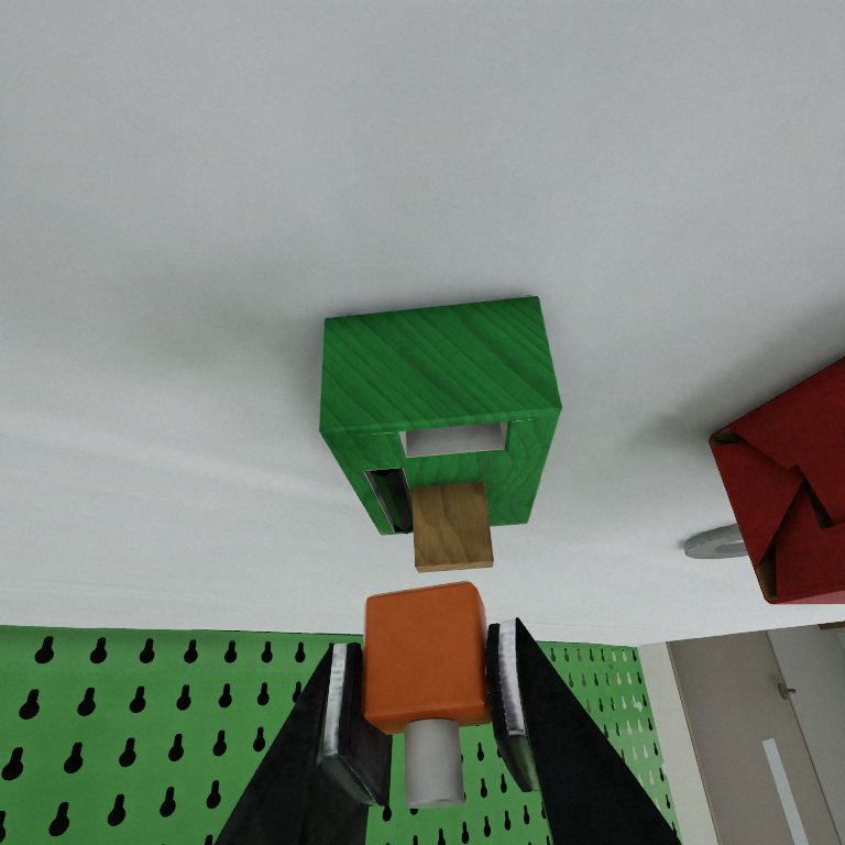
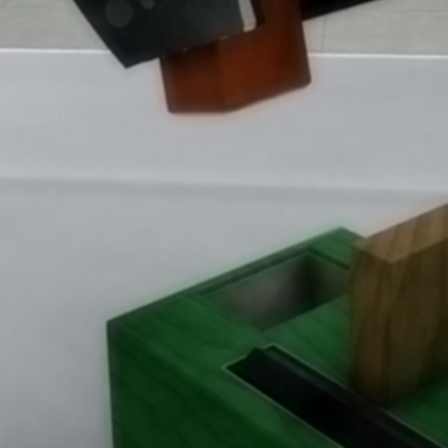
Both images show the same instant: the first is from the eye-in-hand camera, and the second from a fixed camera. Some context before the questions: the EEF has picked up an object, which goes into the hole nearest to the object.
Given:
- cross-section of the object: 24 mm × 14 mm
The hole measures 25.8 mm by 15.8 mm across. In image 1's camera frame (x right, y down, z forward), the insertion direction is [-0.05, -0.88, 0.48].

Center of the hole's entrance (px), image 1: (454, 442)
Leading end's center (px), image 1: (425, 597)
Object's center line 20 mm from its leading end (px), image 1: (430, 699)
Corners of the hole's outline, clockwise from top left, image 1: (397, 432), (509, 422), (505, 452), (405, 461)
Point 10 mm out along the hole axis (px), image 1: (457, 480)
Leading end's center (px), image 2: (241, 102)
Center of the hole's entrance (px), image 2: (287, 286)
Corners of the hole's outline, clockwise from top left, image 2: (199, 292), (308, 247), (373, 279), (262, 330)
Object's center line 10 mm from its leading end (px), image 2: (231, 42)
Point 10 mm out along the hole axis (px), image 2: (287, 234)
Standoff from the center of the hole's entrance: 36.5 mm
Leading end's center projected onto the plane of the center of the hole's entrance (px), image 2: (245, 301)
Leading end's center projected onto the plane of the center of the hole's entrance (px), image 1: (416, 445)
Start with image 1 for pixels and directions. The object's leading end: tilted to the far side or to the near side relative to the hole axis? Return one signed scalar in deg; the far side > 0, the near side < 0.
13.9
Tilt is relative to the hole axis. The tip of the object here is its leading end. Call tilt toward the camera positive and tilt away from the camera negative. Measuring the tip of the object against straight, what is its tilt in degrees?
-13.9°
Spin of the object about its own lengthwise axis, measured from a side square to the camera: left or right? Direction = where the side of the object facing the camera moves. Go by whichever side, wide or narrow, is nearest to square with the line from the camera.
Left
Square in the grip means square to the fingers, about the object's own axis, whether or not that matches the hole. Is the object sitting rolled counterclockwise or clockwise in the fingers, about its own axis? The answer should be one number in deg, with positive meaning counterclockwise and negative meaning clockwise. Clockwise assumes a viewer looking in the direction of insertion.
0.6
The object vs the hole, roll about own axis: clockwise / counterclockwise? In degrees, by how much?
8.0° counterclockwise
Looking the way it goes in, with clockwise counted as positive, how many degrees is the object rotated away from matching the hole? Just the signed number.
-8.0
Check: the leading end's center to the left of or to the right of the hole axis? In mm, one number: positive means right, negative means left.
-9.4
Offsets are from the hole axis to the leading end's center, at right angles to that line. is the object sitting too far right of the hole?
no
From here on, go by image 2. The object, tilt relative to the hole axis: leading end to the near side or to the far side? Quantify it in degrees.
11.0° to the near side
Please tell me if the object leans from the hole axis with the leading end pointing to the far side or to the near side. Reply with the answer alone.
Near side
